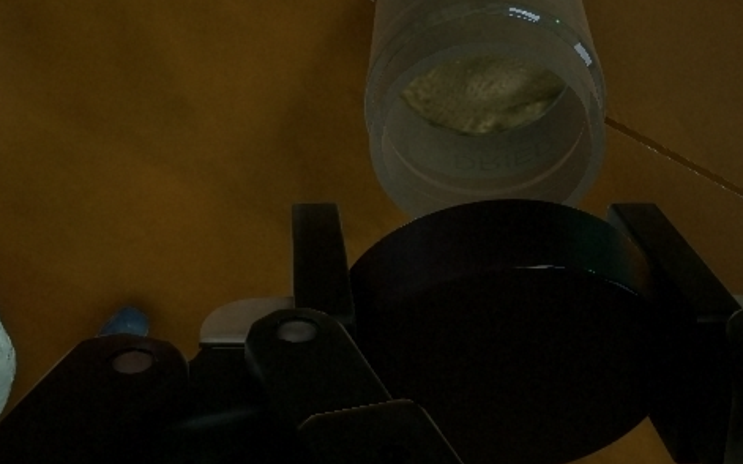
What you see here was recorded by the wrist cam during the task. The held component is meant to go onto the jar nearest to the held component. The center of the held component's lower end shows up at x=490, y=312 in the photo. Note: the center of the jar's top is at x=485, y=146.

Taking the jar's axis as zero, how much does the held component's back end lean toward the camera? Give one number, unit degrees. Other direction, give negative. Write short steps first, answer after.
Leading end at x=490, y=312
10 mm back along its center line: x=502, y=370
If it were straight, that would be at x=493, y=362
The difference has a component of 9.6 px away from the camera
At about 5.71 px/mm, that's 9.6 / 5.71 = 1.7 mm
Its back end leans asin(1.7 / 10) = 10° that way, so its leading end points toward the camera
Answer: -10
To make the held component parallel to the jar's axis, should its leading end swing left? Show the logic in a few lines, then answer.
Leading end at x=490, y=312
10 mm back along its center line: x=502, y=370
If it were straight, that would be at x=493, y=362
The difference has a component of 7.9 px right
At about 7.72 px/mm, that's 7.9 / 7.72 = 1.0 mm
Its back end leans asin(1.0 / 10) = 6° that way, so its leading end points left
Answer: No
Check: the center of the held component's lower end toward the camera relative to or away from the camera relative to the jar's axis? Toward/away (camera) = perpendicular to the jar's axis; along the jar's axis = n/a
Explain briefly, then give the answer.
Leading end at x=490, y=312, jar at x=485, y=146
Gap along the axis ≈ 36.7 mm
Pushed straight on, it lands at x=481, y=170
Its miss has a component of 23.6 px away from the camera
Scale that way ≈ 5.08 px/mm
Offset = 23.6 / 5.08 = 4.6 mm
Answer: Away
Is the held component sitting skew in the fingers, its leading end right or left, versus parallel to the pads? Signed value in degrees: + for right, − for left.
0
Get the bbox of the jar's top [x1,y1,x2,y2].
[371, 43, 606, 239]
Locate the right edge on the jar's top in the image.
x=607, y=138
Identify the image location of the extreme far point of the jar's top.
x=492, y=240
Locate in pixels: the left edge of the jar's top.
x=369, y=153
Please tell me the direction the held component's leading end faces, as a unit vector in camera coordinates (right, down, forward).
[0.00, -0.63, 0.77]
